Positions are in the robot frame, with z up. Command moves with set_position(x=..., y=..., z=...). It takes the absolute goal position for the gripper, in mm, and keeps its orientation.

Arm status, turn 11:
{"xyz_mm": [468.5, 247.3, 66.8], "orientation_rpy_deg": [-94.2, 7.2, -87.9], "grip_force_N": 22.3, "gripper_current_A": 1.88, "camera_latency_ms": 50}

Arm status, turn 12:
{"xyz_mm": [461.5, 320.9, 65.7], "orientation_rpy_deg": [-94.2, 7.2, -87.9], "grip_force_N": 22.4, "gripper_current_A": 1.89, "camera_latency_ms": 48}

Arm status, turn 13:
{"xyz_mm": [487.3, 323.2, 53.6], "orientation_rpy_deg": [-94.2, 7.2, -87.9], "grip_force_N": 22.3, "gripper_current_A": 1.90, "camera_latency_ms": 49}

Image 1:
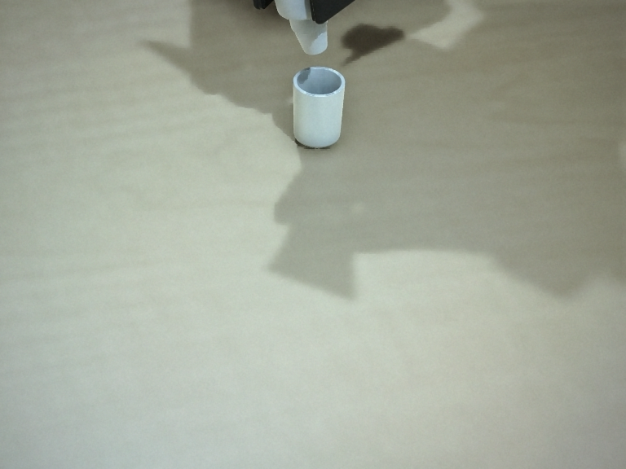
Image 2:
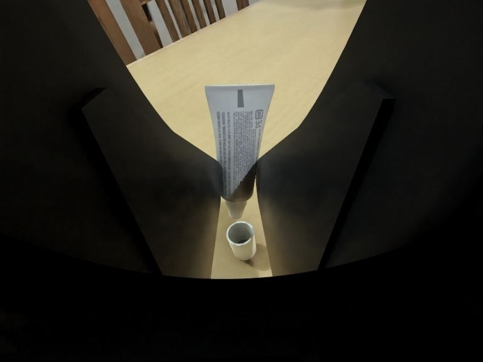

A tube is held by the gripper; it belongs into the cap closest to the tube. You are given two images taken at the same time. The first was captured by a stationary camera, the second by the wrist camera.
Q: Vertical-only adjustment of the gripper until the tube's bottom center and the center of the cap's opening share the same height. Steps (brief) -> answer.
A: Now at [487.3, 323.2, 53.6]
Move by [0.0, 0.0, -12.7]
x: 487.3 + 0.0 = 487.3
y: 323.2 + 0.0 = 323.2
z: 53.6 - 12.7 = 40.9
Final answer: set_position(x=487.3, y=323.2, z=40.9)
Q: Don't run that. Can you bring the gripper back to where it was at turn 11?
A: set_position(x=468.5, y=247.3, z=66.8)
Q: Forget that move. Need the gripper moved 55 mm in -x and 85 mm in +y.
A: set_position(x=432.3, y=408.2, z=53.6)
